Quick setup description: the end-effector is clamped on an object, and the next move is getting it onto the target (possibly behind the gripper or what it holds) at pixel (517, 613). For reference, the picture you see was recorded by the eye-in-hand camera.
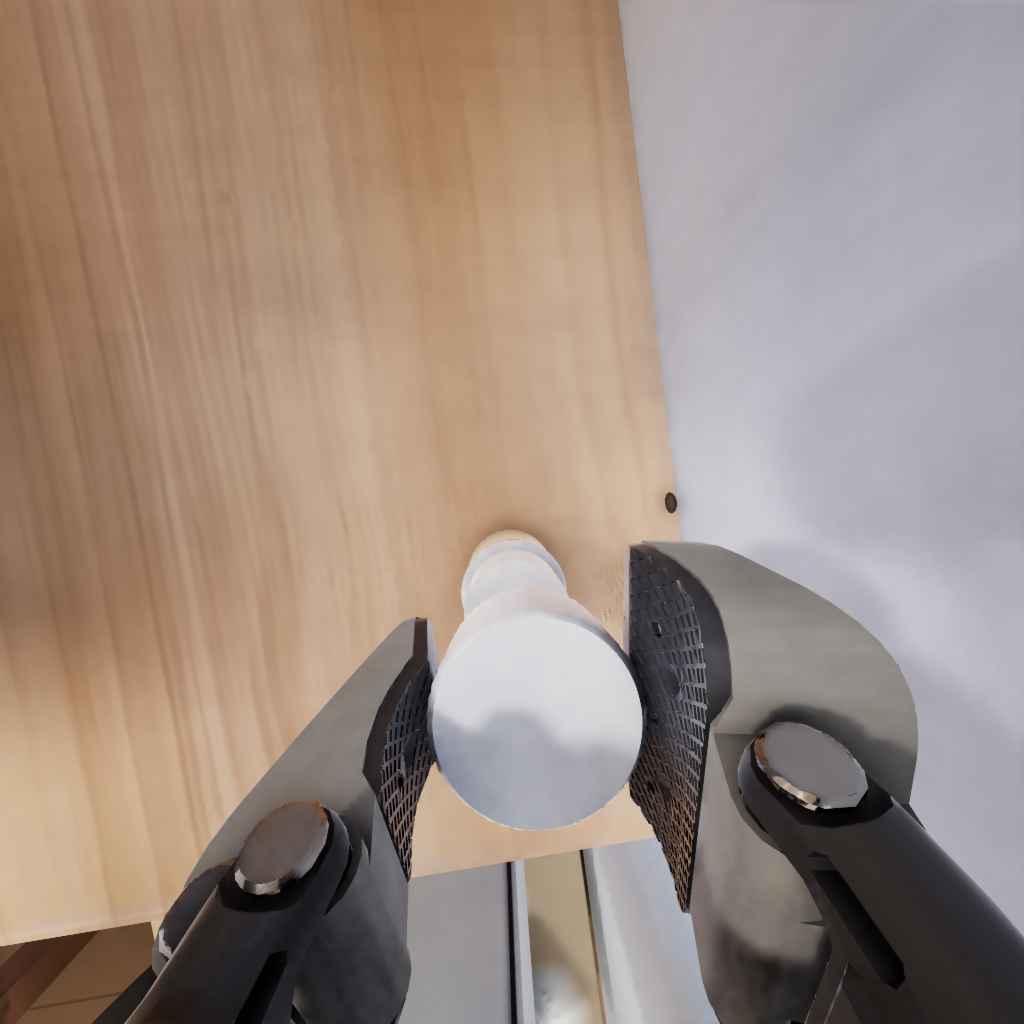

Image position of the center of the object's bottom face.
x=529, y=670

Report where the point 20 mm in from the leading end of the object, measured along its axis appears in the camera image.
x=535, y=711

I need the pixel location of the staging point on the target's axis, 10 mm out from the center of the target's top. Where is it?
x=519, y=624

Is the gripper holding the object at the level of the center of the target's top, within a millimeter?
no

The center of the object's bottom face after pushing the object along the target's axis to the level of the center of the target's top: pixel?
x=521, y=623

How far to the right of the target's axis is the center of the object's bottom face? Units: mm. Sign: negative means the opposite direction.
+0.4

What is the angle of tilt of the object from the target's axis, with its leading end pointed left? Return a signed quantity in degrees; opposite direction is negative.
-1

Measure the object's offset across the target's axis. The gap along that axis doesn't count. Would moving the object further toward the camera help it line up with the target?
Yes

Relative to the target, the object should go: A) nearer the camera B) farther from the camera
A

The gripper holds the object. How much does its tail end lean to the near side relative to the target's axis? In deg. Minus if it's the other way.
+4

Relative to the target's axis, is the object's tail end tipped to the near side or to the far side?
near side
